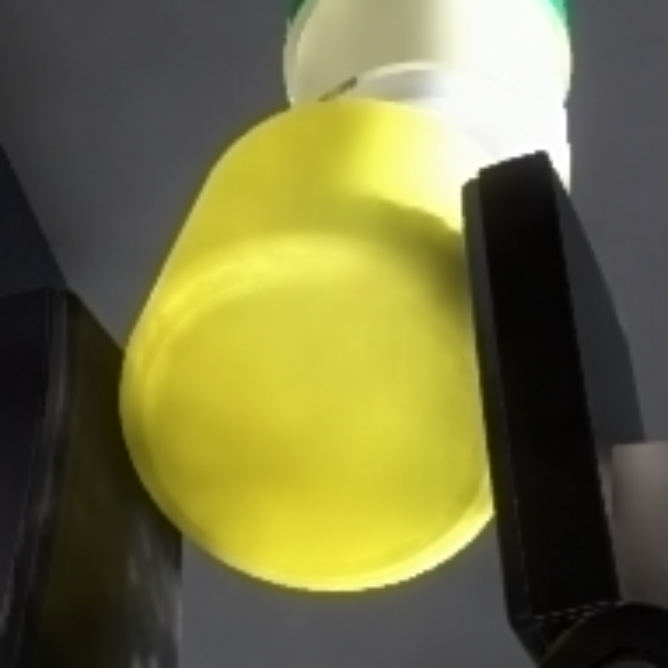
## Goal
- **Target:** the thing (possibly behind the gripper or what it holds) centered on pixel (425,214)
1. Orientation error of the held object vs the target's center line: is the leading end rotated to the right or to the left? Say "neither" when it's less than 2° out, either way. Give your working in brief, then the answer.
Leading end at [360, 260]
20 mm back along its center line: [331, 368]
If it were straight, that would be at [352, 414]
The difference has a component of 21.9 px to the left
At about 12.62 px/mm, that's 21.9 / 12.62 = 1.7 mm
Its rear end leans asin(1.7 / 20) = 5° that way, so its leading end points to the right
Answer: Right
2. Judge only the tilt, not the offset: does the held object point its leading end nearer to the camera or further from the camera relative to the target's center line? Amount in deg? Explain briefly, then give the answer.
Leading end at [360, 260]
20 mm back along its center line: [331, 368]
If it were straight, that would be at [352, 414]
The difference has a component of 41.2 px nearer to the camera
At about 9.48 px/mm, that's 41.2 / 9.48 = 4.3 mm
Its rear end leans asin(4.3 / 20) = 12° that way, so its leading end points further from the camera
Answer: 12° further
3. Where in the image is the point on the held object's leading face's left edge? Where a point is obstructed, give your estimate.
[190, 248]
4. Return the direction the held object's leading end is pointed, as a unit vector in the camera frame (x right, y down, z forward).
[0.13, -0.35, 0.93]
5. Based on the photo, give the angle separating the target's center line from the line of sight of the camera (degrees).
37
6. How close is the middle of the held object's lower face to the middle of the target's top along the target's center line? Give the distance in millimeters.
7.0 mm
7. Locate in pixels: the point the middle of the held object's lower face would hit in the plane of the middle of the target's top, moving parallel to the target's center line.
[363, 213]
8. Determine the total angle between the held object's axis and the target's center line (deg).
14
